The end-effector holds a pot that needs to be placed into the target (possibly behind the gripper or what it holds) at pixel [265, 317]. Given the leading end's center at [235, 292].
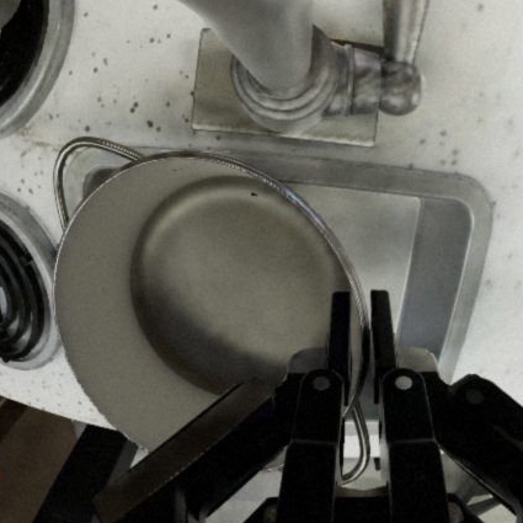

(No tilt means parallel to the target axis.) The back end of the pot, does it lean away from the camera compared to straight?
No

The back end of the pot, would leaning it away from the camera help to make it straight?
Yes

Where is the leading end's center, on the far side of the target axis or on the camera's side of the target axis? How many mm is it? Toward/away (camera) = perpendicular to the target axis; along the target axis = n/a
22 mm to the camera's side

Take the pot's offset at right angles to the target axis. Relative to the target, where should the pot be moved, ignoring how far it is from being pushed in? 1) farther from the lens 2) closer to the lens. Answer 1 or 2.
1

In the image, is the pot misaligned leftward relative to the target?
Yes

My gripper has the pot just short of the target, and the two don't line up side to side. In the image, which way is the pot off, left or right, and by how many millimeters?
Left, 19 mm

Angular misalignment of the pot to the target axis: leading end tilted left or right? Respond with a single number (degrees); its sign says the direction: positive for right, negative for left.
11

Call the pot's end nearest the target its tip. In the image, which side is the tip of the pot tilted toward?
Right

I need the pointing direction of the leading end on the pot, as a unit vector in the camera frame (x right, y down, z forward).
[0.08, -0.10, 0.99]

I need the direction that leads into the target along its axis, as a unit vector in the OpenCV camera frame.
[-0.07, -0.26, 0.96]

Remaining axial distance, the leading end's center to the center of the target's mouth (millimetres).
24 mm

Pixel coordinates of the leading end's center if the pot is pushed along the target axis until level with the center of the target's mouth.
[241, 274]
